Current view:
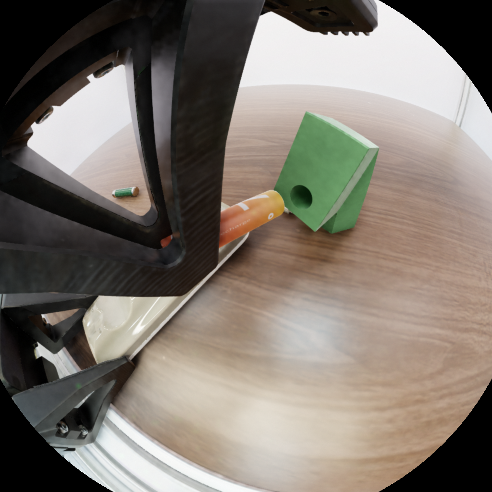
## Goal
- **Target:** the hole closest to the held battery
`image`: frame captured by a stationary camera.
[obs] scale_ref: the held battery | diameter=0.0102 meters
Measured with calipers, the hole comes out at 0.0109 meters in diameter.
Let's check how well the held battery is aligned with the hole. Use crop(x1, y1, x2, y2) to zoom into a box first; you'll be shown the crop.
crop(160, 110, 320, 270)
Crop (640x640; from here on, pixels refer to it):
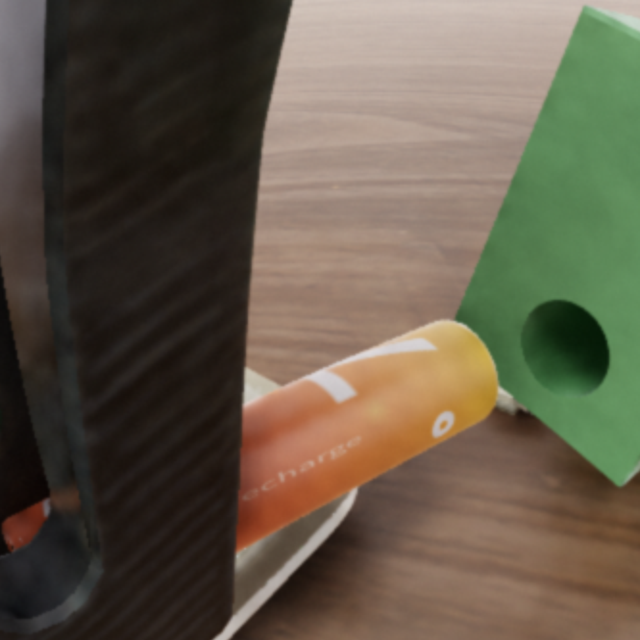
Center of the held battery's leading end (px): (460, 369)
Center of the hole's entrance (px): (564, 349)
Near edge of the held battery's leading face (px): (492, 352)
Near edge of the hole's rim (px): (603, 331)
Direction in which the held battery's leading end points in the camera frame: [0.78, -0.45, 0.43]
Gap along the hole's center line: 14.9 mm
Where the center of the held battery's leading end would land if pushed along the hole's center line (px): (542, 331)
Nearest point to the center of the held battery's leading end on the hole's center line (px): (485, 390)
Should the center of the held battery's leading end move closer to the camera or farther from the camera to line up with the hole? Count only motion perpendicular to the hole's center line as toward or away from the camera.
Closer
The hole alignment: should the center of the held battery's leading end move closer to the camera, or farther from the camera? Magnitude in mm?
Closer, 1.5 mm
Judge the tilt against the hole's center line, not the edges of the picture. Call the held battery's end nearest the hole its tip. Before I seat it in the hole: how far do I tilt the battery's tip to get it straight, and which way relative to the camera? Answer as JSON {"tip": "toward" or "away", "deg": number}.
{"tip": "away", "deg": 9}
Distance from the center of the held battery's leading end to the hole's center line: 3.2 mm
